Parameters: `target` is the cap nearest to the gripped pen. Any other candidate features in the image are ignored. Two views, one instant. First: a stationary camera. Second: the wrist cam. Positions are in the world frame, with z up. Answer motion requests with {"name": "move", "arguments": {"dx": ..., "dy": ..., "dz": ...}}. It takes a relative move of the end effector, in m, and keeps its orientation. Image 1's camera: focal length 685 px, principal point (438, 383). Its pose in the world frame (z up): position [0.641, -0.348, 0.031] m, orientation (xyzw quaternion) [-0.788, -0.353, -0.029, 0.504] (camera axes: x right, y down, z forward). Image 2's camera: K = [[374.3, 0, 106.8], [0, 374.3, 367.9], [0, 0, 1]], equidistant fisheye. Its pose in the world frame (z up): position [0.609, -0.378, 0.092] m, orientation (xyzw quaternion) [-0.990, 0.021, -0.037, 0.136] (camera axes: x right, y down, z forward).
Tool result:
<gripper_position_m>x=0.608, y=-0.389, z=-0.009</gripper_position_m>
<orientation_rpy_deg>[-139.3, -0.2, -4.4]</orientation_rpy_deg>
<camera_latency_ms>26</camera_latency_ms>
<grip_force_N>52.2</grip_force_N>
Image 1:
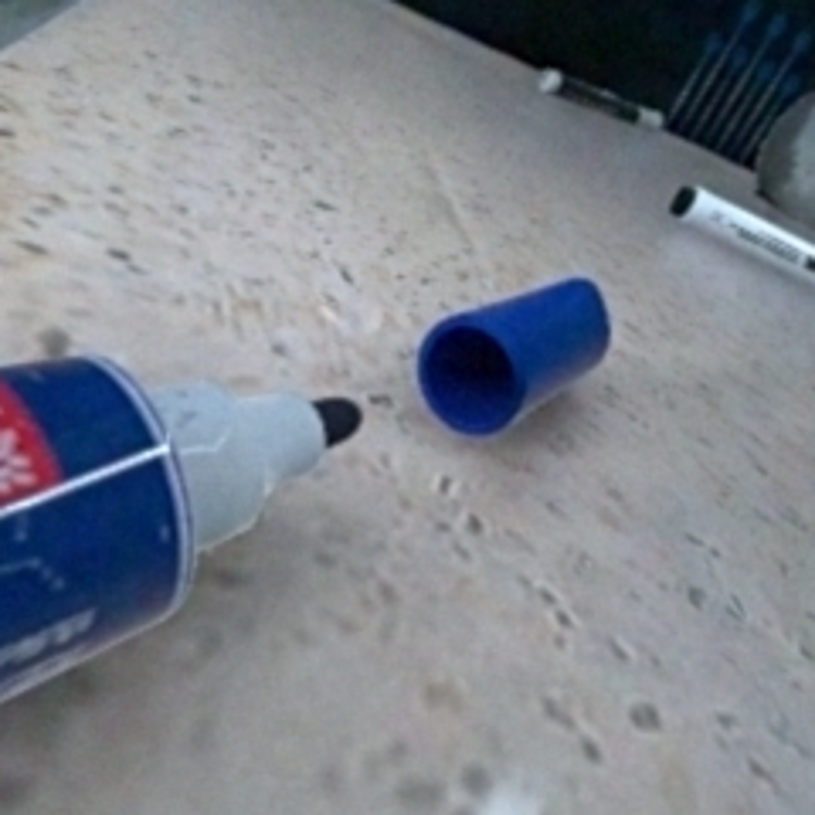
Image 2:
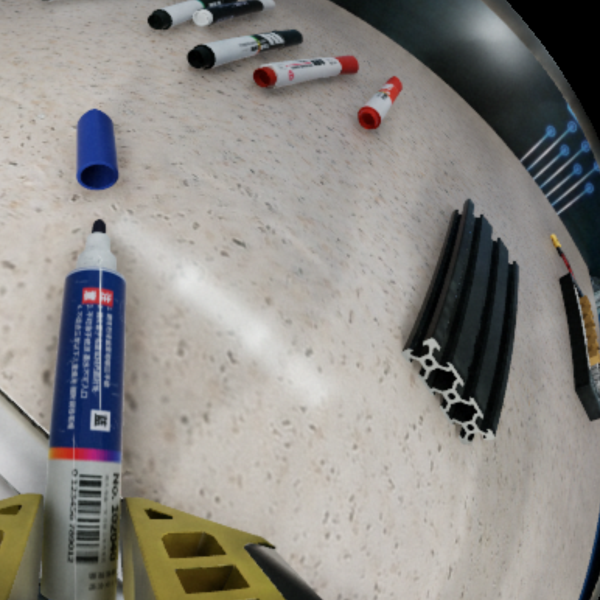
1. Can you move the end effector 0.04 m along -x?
{"name": "move", "arguments": {"dx": -0.040, "dy": 0.000, "dz": 0.000}}
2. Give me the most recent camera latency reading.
26 ms
